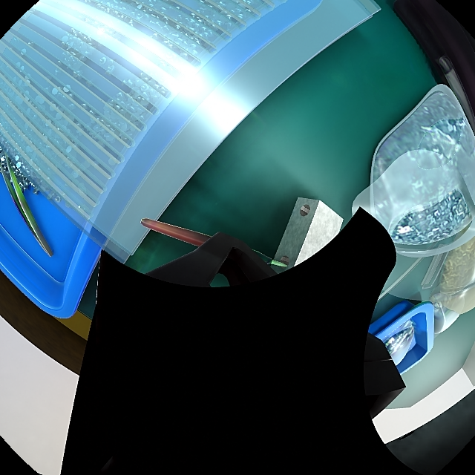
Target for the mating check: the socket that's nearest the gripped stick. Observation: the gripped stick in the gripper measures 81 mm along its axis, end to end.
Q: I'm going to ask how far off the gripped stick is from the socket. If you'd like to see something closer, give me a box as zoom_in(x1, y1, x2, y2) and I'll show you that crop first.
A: zoom_in(250, 230, 350, 330)
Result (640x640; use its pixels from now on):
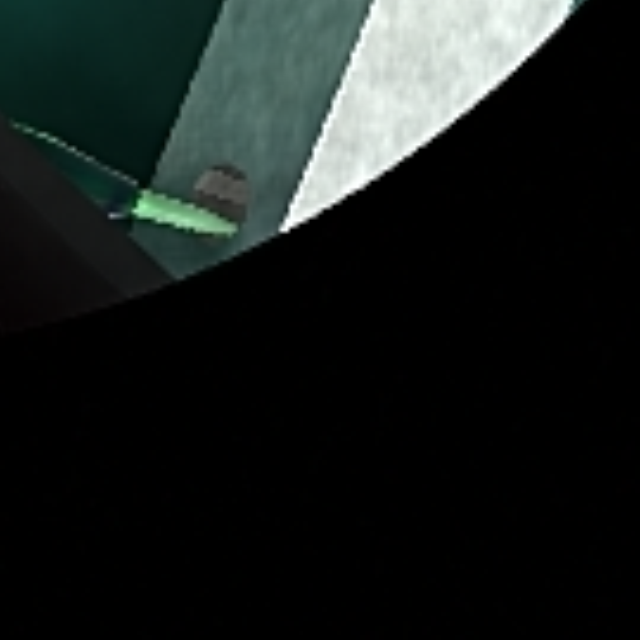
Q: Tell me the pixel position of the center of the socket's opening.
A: [218, 203]
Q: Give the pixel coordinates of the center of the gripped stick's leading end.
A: [231, 229]
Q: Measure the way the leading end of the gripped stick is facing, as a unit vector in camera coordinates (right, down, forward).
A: [0.81, 0.28, 0.51]
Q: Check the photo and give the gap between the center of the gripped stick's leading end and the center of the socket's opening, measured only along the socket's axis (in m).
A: 0.0025 m
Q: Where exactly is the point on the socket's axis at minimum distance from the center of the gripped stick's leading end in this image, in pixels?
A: [201, 198]
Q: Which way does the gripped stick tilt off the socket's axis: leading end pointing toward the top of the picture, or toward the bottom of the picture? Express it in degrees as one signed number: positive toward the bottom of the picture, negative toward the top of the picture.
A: -1
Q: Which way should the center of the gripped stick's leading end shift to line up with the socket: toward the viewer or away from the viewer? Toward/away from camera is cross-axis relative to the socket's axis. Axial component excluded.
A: Away
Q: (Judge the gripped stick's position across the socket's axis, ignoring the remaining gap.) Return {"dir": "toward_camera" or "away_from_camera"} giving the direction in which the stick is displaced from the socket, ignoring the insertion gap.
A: {"dir": "toward_camera"}
